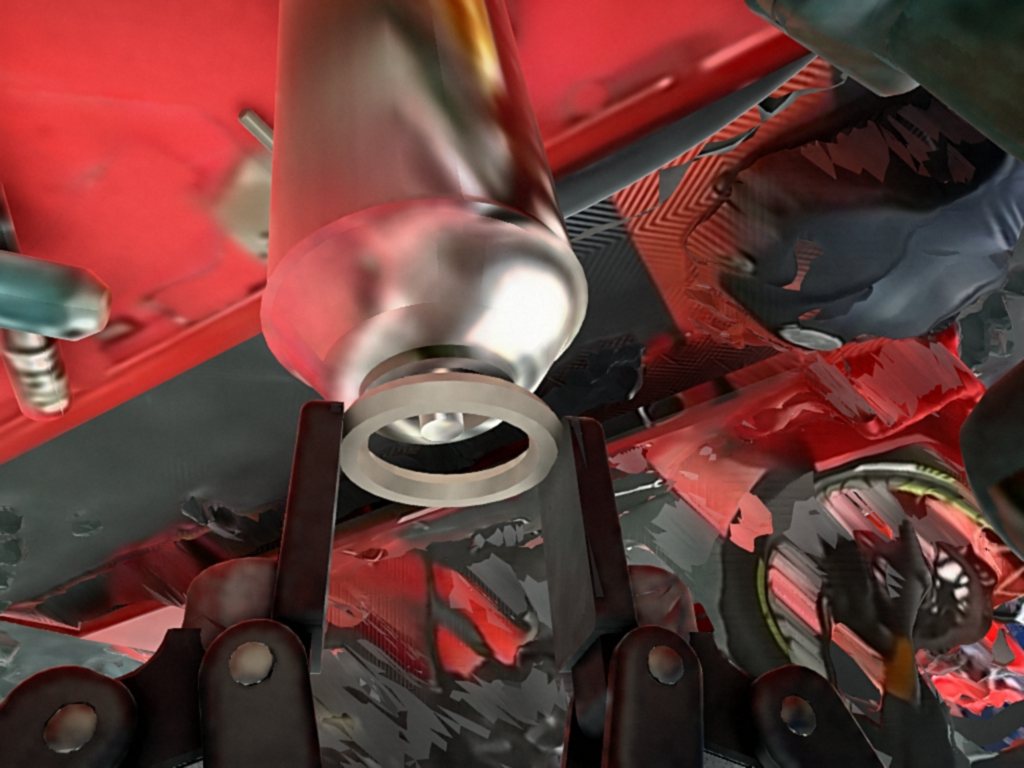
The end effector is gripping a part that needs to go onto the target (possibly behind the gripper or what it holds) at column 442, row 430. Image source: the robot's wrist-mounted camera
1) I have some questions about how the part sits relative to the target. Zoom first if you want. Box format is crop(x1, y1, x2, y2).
crop(220, 220, 600, 600)
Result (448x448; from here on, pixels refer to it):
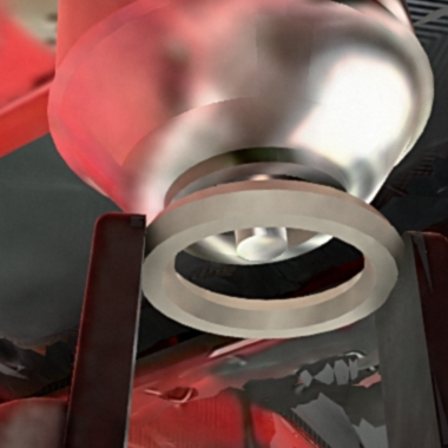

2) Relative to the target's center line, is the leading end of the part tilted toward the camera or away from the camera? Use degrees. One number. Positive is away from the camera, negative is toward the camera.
1

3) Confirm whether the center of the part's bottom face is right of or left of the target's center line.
right

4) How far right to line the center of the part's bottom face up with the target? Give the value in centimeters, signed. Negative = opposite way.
-0.11

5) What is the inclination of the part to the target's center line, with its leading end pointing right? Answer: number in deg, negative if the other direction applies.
6

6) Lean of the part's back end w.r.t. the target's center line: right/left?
left

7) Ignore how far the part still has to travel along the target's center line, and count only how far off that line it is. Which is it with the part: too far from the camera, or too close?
Too close to the camera, 3.2 mm.

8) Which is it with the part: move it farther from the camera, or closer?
Move it farther from the camera, 3.2 mm.

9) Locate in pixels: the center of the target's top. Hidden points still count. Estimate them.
(262, 247)

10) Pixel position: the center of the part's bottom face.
(270, 251)

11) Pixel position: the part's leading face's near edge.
(262, 175)

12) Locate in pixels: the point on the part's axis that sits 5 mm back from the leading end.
(270, 280)

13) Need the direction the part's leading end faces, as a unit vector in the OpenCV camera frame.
[-0.05, -0.82, 0.57]

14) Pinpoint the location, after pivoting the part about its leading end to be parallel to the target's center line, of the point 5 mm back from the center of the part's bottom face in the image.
(273, 280)

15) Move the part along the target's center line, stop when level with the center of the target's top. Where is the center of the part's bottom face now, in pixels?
(268, 236)
